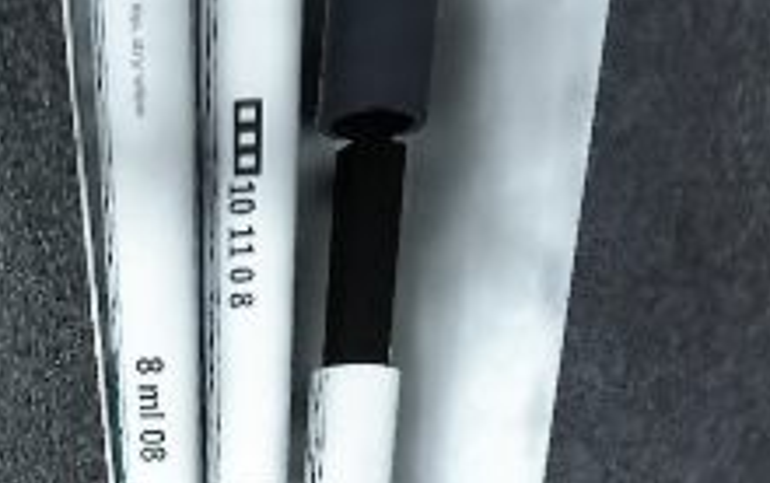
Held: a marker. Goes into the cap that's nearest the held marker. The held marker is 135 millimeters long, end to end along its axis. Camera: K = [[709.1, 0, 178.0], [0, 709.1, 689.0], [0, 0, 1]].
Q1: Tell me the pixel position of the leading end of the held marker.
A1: (371, 154)

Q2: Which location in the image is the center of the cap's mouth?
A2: (371, 122)

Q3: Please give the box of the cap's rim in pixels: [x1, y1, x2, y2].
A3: [329, 107, 414, 137]

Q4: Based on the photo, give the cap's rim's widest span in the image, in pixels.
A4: 86

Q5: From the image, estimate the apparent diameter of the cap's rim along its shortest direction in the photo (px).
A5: 29

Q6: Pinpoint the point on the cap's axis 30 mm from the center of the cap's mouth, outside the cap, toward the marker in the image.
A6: (353, 306)

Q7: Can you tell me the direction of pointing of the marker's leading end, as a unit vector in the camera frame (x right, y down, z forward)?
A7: [0.02, -0.97, -0.24]

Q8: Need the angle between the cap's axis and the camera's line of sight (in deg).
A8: 73.7

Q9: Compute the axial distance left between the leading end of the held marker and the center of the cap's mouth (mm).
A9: 4.2

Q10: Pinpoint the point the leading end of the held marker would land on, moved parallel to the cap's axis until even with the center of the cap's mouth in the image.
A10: (373, 127)

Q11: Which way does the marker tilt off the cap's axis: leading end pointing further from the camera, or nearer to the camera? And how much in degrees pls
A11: 7.9° further

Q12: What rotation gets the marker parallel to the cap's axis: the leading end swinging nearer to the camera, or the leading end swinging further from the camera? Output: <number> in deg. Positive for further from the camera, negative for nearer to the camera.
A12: -7.9

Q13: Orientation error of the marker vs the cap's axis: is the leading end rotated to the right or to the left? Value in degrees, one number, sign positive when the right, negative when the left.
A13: -1.5

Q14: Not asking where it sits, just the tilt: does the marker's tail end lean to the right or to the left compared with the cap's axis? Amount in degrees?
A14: 1.5° right

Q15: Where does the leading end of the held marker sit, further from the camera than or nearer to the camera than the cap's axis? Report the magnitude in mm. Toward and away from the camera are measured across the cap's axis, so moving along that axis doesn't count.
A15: 2.5 mm further

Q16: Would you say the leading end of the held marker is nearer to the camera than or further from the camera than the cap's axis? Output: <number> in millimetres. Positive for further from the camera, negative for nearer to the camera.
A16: 2.5
